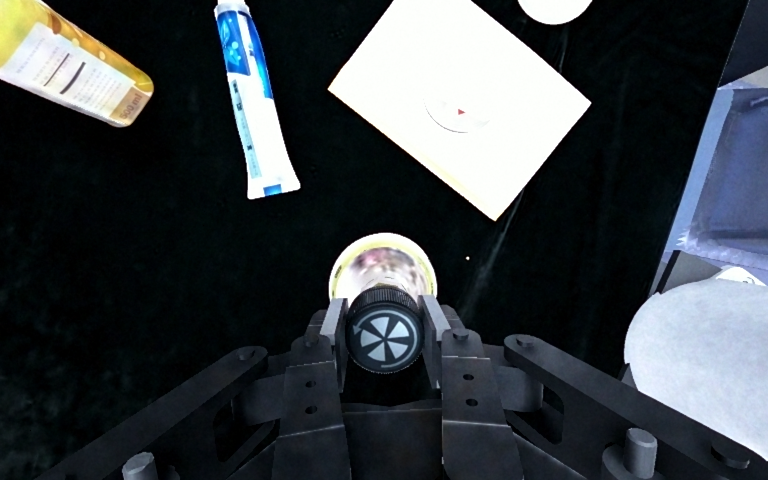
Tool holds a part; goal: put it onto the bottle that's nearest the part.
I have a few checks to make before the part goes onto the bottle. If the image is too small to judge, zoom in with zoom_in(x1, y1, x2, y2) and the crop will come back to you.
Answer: zoom_in(300, 240, 450, 390)
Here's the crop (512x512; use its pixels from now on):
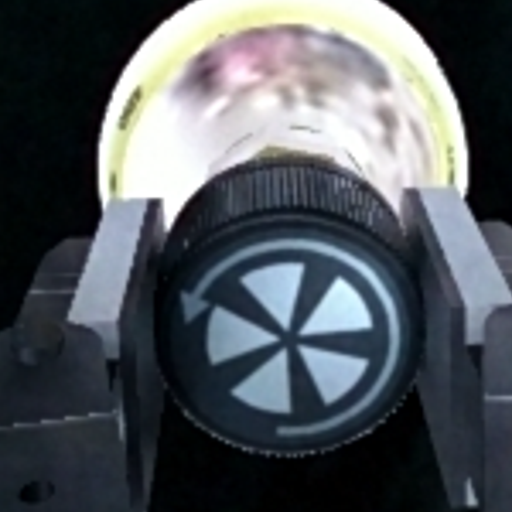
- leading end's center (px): (286, 272)
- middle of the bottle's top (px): (287, 228)
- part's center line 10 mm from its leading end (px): (288, 311)
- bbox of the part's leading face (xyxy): [161, 154, 411, 383]
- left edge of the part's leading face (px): (160, 273)
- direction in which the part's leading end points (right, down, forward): [-0.02, -0.25, 0.97]
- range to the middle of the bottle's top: 16.6 cm
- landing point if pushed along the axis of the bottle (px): (285, 252)
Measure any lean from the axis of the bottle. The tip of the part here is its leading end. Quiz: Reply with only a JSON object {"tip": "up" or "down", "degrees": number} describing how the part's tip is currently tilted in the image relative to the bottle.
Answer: {"tip": "up", "degrees": 14}
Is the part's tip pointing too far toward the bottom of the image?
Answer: No
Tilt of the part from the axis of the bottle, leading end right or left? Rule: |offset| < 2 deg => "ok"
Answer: ok
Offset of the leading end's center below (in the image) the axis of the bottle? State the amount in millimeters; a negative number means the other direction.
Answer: +3.3
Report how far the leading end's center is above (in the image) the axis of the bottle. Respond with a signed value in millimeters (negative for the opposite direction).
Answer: -3.3
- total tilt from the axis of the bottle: 14 deg
